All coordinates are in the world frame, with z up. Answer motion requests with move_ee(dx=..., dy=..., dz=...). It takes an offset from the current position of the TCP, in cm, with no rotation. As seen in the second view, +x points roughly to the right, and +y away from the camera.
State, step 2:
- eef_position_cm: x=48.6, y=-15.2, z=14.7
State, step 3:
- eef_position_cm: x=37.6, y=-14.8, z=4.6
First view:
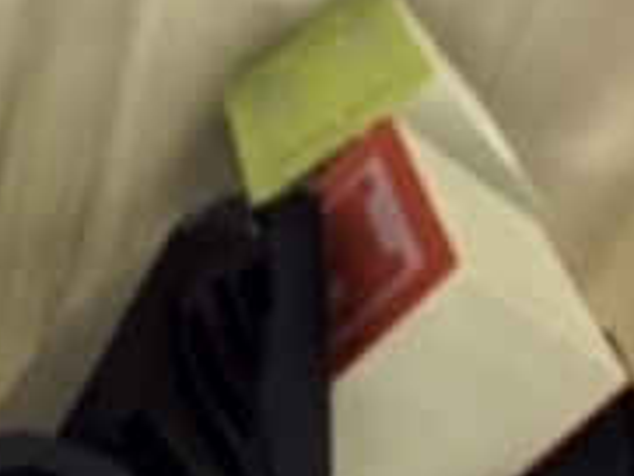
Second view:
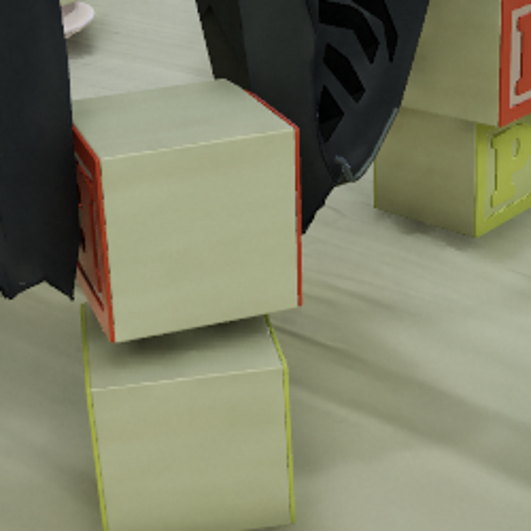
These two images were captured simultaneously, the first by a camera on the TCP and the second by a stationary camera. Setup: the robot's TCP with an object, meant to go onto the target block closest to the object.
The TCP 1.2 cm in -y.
move_ee(dx=0.0, dy=-1.2, dz=0.0)
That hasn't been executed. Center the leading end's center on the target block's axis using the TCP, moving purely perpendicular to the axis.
move_ee(dx=-0.1, dy=-0.4, dz=0.0)
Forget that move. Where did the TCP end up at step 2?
x=48.6, y=-15.2, z=14.7
